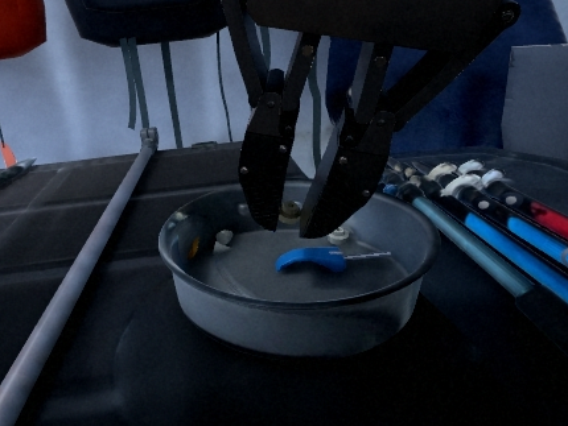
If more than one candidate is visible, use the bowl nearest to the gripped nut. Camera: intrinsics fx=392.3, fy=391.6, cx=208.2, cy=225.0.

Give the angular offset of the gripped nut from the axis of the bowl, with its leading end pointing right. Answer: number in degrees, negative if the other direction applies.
-12
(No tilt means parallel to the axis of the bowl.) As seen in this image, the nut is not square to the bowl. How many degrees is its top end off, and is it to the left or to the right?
12 degrees, to the right
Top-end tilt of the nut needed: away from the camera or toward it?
The top end needs tilting 15° away from the camera.
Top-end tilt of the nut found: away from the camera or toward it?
The top end is tilted 15° toward the camera.
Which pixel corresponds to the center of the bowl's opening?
(289, 224)
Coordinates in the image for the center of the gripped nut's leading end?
(287, 216)
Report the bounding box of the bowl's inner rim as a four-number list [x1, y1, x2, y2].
[166, 179, 429, 302]
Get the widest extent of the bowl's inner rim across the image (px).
263 px
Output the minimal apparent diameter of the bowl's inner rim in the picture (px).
123 px
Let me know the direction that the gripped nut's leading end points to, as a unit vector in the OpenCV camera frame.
[-0.08, 0.71, 0.70]
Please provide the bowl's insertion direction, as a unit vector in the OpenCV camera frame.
[0.09, 0.88, 0.46]
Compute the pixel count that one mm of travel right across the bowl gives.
1.7
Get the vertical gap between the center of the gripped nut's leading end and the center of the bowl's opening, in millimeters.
5 mm
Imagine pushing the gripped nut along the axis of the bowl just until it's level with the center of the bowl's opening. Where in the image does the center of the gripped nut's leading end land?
(287, 223)
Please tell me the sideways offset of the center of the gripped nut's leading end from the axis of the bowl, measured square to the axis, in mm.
1 mm
